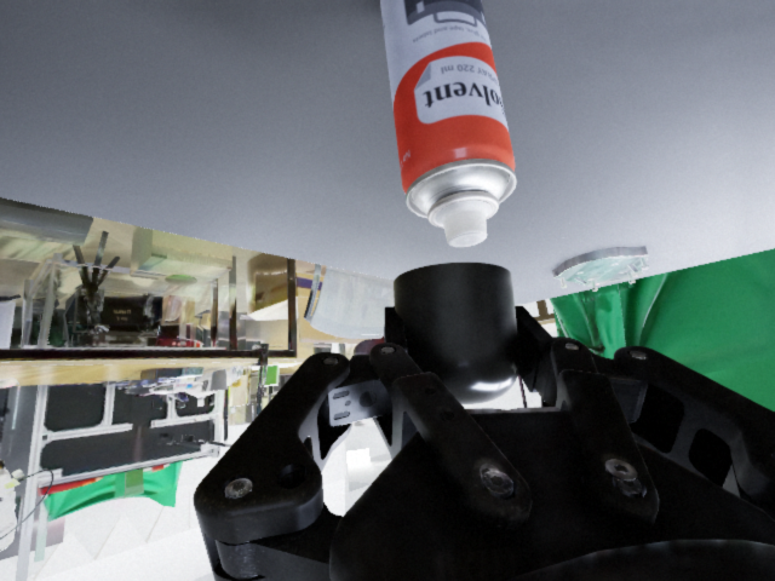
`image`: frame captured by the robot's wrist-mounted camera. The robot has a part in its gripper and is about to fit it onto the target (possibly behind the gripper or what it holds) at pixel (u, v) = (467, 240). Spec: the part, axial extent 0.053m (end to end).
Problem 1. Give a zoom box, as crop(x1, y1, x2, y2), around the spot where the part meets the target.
crop(330, 210, 550, 430)
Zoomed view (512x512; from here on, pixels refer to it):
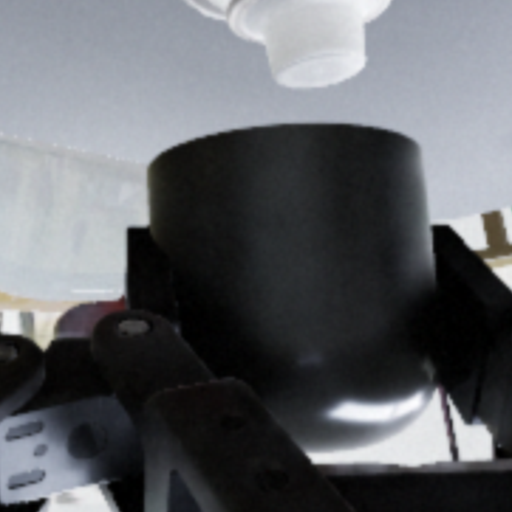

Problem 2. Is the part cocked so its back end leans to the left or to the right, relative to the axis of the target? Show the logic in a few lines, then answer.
Leading end at (281, 166)
50 mm back along its center line: (299, 434)
If it were straight, that would be at (320, 433)
The difference has a component of 20.7 px to the left
At about 5.69 px/mm, that's 20.7 / 5.69 = 3.6 mm
Its back end leans asin(3.6 / 50) = 4° that way, so its leading end points to the right
=> Left

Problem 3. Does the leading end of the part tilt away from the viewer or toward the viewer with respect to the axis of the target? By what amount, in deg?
Away, 2°

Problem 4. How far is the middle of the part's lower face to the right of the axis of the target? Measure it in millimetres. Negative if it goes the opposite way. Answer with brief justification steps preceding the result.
Leading end at (281, 166), target at (319, 73)
Gap along the axis ≈ 16.6 mm
Pushed straight on, it lands at (269, 86)
Its miss has a component of 51.0 px to the left
Scale that way ≈ 5.24 px/mm
Offset = 51.0 / 5.24 = 9.7 mm
=> -9.7
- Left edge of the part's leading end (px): (149, 177)
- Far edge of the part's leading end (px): (289, 198)
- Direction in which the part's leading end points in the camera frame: [-0.02, -0.97, 0.26]
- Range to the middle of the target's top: 17.3 cm
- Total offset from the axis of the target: 10.1 mm
